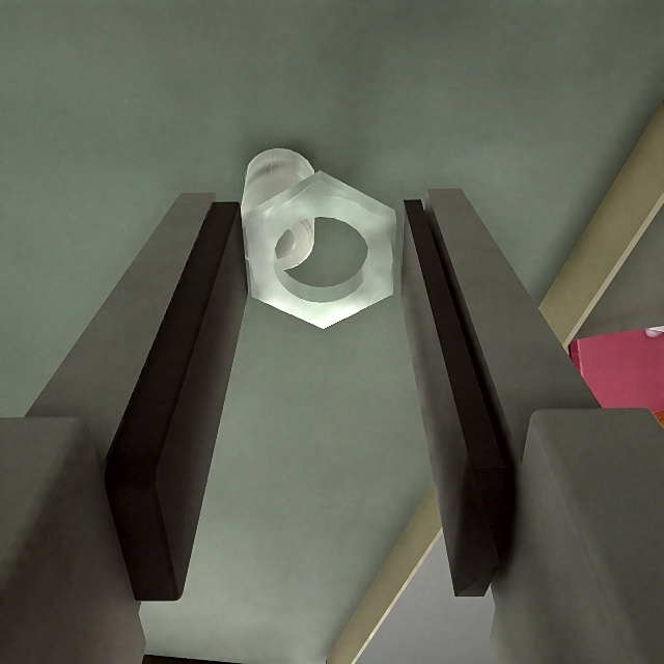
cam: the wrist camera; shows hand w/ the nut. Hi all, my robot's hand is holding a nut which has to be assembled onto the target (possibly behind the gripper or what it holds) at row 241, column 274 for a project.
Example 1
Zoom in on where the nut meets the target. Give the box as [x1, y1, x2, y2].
[130, 0, 500, 370]
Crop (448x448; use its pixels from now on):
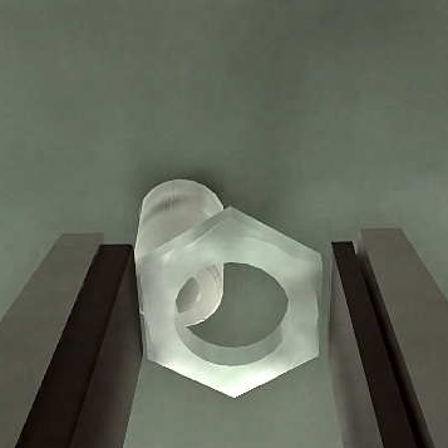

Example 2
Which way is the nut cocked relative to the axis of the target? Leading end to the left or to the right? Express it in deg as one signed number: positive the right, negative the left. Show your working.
Leading end at [232, 298]
10 mm back along its center line: [232, 350]
If it were straight, that would be at [232, 361]
The difference has a component of 0.5 px to the left
At about 11.05 px/mm, that's 0.5 / 11.05 = 0.0 mm
Its rear end leans asin(0.0 / 10) = 0° that way
Answer: 0

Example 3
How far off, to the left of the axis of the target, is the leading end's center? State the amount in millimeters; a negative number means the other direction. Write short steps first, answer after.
Leading end at [232, 298], target at [175, 292]
Gap along the axis ≈ 11.1 mm
Pushed straight on, it lands at [232, 241]
Its miss has a component of 54.2 px to the right
Scale that way ≈ 8.85 px/mm
Offset = 54.2 / 8.85 = 6.1 mm
Answer: -6.1

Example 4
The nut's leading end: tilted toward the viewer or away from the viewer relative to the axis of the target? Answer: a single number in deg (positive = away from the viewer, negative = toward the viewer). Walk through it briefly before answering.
If it were straight, the nut would be seen about 34° from end-on
It's seen about 28° from end-on
Its rear end leans 34 - 28 = 6° toward the viewer, so its leading end points away from the viewer
Answer: 6

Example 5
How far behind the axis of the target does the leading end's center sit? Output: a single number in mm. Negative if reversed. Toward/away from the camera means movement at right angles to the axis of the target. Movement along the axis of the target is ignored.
-7.1
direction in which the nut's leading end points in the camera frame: [-0.01, -0.57, 0.82]
